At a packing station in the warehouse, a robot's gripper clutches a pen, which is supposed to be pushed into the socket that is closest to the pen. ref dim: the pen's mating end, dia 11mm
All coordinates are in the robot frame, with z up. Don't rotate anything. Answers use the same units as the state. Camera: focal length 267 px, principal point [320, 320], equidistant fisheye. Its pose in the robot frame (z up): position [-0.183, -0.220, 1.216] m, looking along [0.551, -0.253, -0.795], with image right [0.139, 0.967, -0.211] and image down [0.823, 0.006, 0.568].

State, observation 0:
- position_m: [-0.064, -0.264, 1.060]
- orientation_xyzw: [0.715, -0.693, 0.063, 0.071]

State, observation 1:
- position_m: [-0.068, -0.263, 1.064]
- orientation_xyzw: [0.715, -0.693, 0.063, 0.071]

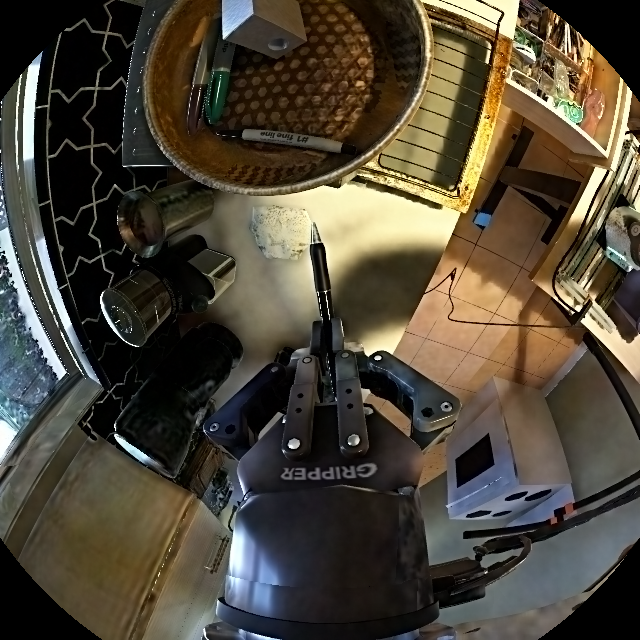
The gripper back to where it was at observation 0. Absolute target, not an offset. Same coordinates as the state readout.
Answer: [-0.064, -0.264, 1.060]
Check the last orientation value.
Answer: [0.715, -0.693, 0.063, 0.071]
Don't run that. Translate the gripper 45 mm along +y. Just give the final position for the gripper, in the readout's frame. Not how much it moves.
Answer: [-0.068, -0.218, 1.064]
